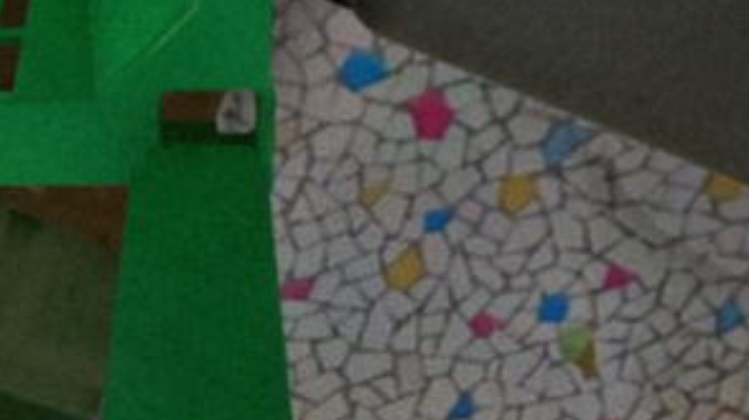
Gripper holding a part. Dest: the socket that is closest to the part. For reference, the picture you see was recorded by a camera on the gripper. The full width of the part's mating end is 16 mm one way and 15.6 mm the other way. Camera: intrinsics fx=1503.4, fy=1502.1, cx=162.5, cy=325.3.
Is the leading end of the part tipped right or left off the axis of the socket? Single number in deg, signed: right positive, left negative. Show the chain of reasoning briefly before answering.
Leading end at x=201, y=194
50 mm back along its center line: x=200, y=357
If it were straight, that would be at x=208, y=354
The difference has a component of 8.1 px left
At about 8.45 px/mm, that's 8.1 / 8.45 = 1.0 mm
Its back end leans asin(1.0 / 50) = 1° that way, so its leading end points right
So: 1
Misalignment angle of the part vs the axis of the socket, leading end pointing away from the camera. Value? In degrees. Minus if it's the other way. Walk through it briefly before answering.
Leading end at x=201, y=194
50 mm back along its center line: x=200, y=357
If it were straight, that would be at x=208, y=354
The difference has a component of 2.9 px farther from the camera
At about 7.44 px/mm, that's 2.9 / 7.44 = 0.4 mm
Its back end leans asin(0.4 / 50) = 0° that way
So: 0
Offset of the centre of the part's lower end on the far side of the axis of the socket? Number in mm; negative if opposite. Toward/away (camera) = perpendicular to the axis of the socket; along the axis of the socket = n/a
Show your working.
Leading end at x=201, y=194, socket at x=212, y=141
Gap along the axis ≈ 10.9 mm
Pushed straight in, it lands at x=200, y=168
Its miss has a component of 26.5 px farther from the camera
Scale that way ≈ 6.12 px/mm
Offset = 26.5 / 6.12 = 4.3 mm
So: 4.3
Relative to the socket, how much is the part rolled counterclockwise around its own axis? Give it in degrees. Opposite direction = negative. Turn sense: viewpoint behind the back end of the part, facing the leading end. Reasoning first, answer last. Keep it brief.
Across its leading end, its midline runs from x=148, y=196 to x=254, y=193
Matched to the socket, that would run from x=148, y=195 to x=254, y=194
So it's rolled about 1° counterclockwise
So: 1
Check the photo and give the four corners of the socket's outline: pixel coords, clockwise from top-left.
x=158, y=91, x=265, y=89, x=264, y=189, x=160, y=190
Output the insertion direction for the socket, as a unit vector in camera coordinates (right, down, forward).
[0.01, -0.45, 0.89]
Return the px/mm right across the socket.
6.5
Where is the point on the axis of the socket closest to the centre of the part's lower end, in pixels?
x=213, y=166
